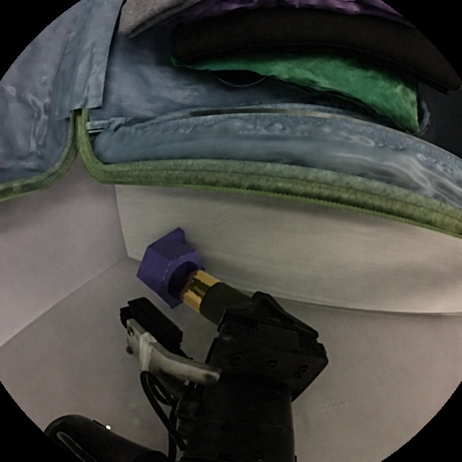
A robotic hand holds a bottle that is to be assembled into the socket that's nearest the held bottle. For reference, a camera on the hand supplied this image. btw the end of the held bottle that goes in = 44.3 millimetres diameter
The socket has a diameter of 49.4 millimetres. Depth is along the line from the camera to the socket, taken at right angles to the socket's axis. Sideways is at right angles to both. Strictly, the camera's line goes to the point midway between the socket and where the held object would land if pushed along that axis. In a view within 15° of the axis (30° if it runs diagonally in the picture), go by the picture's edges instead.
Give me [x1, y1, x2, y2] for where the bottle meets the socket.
[120, 220, 230, 330]
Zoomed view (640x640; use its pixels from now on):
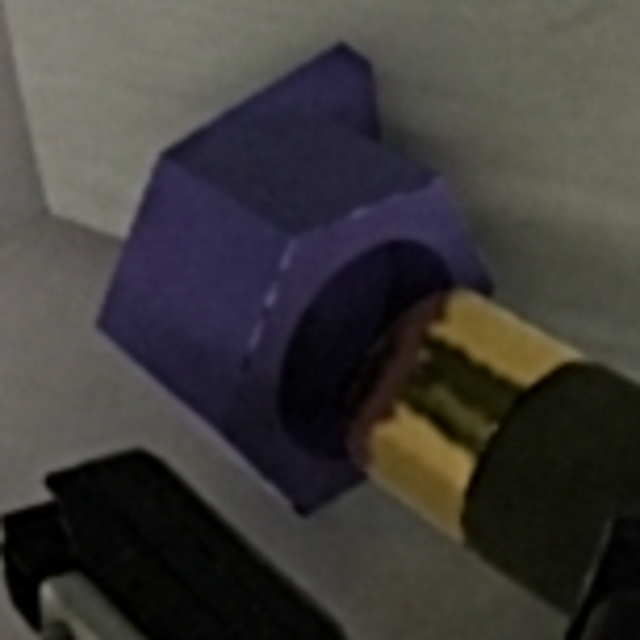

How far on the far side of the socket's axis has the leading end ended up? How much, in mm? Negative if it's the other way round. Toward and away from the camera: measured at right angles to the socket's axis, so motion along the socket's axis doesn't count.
14

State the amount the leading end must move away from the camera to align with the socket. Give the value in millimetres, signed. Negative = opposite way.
-14

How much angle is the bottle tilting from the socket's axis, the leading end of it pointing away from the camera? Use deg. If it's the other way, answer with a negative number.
-1

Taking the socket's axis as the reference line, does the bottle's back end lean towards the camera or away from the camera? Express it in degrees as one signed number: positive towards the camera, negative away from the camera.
-1
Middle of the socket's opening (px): (371, 353)
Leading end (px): (419, 382)
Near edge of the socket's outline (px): (304, 310)
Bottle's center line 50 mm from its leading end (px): (610, 503)
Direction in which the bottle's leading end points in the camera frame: [-0.81, -0.32, 0.48]
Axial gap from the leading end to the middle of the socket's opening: 4 mm
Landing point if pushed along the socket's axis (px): (405, 373)
